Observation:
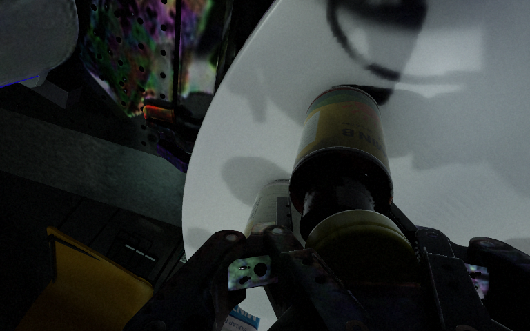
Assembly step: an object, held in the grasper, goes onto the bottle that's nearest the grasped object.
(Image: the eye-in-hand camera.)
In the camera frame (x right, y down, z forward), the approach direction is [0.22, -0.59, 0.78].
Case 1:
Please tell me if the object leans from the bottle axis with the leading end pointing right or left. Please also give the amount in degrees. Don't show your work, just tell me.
Left, 12°
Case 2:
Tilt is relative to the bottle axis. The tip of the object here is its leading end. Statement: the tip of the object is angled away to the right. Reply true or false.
false
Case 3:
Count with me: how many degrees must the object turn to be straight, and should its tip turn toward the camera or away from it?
12 degrees, toward the camera.
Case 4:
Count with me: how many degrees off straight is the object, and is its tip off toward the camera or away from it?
12 degrees, away from the camera.
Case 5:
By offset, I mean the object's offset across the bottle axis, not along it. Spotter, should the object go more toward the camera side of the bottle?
Yes
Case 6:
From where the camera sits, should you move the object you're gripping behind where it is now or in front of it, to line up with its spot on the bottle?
In front
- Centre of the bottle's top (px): (337, 232)
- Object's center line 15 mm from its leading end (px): (363, 279)
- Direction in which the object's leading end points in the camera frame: [0.04, -0.39, 0.92]
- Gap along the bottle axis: 8.1 mm
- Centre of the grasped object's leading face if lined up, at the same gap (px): (336, 247)
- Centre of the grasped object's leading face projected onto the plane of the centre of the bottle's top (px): (353, 236)
